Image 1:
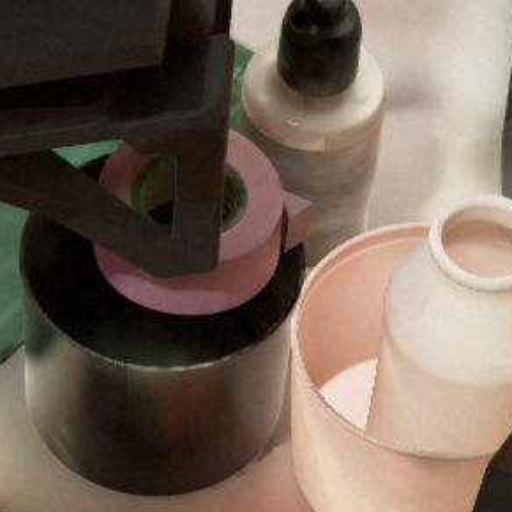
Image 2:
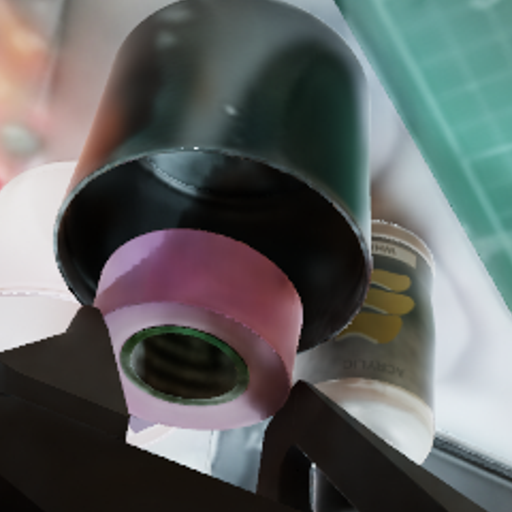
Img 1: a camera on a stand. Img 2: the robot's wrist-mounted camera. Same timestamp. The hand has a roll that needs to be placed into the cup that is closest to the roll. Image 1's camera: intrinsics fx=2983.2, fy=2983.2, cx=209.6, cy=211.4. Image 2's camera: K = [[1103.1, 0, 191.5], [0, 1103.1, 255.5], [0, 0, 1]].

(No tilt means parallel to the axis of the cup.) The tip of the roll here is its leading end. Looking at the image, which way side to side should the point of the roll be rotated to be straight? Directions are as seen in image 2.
Left
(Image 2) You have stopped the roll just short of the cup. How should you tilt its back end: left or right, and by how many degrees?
Right, 2°
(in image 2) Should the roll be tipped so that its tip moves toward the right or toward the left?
Its tip should move toward the left.
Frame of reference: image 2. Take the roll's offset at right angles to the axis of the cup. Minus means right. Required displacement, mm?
-0.7 mm
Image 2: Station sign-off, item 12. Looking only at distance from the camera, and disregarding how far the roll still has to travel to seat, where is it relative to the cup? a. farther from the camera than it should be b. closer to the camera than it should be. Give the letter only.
a
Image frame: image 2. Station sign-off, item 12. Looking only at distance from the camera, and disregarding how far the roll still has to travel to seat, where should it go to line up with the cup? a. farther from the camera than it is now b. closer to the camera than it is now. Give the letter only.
b
